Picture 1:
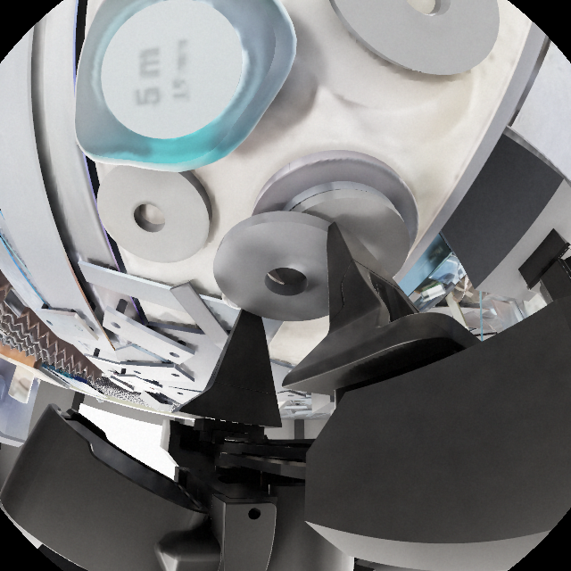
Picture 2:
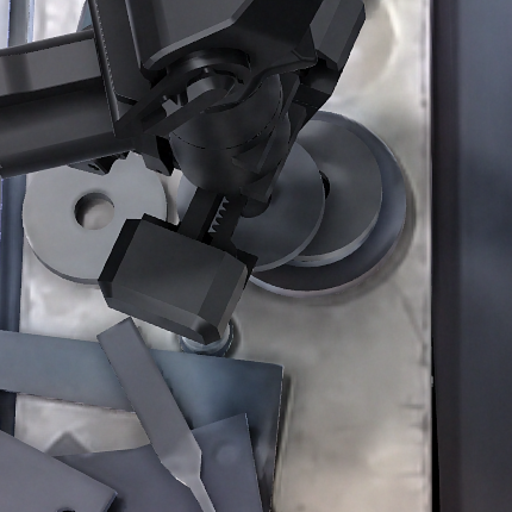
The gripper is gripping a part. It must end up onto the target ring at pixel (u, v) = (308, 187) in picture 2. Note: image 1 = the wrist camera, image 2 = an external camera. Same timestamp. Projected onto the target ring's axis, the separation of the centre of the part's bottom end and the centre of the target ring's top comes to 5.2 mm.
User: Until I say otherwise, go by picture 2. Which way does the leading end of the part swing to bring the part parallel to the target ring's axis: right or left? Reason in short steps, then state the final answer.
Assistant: Leading end at (251, 202)
10 mm back along its center line: (249, 195)
If it were straight, that would be at (250, 195)
The difference has a component of 1.7 px left
At about 2.0 px/mm, that's 1.7 / 2.0 = 0.8 mm
Its rear end leans asin(0.8 / 10) = 5° that way, so its leading end points right
Answer: left

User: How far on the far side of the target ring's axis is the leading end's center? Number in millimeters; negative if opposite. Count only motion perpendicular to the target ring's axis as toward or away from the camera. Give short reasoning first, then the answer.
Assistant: Picture 2: leading end at (251, 202), target ring at (308, 187)
Picture 1: leading end at (287, 271), target ring at (343, 258)
Let g be the gap along the axis, d the offset away from picture 2's camera, and s the offset to the right in picture 2
s ≈ -29.3 mm
In picture 2 it looks -4.2 mm out along the axis: 0.38 g + 0.92 d + 0.02 s = -4.2
In picture 1 it looks 0.0 mm out along the axis: 0.72 g - 0.64 d + 0.26 s = 0.0
Solving: g = 5.2 mm, d = -6.1 mm
Answer: -6.1

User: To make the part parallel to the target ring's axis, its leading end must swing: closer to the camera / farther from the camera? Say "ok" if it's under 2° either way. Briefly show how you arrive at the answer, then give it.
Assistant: Leading end at (251, 202)
10 mm back along its center line: (249, 195)
If it were straight, that would be at (250, 195)
The difference has a component of 0.1 px closer to the camera
At about 1.85 px/mm, that's 0.1 / 1.85 = 0.1 mm
Its rear end leans asin(0.1 / 10) = 1° that way, so its leading end points farther from the camera
Answer: ok
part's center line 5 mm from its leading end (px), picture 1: (286, 278)
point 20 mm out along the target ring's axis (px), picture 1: (350, 288)
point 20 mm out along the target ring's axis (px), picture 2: (306, 172)
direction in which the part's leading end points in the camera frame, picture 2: [0.11, 0.35, 0.93]
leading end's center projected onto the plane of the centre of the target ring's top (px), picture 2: (252, 206)
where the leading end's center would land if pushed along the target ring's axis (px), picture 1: (287, 264)

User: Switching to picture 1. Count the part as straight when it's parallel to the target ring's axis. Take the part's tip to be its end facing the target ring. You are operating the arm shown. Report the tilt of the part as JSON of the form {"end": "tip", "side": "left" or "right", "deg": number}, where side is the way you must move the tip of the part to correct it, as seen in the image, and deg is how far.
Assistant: {"end": "tip", "side": "left", "deg": 5}
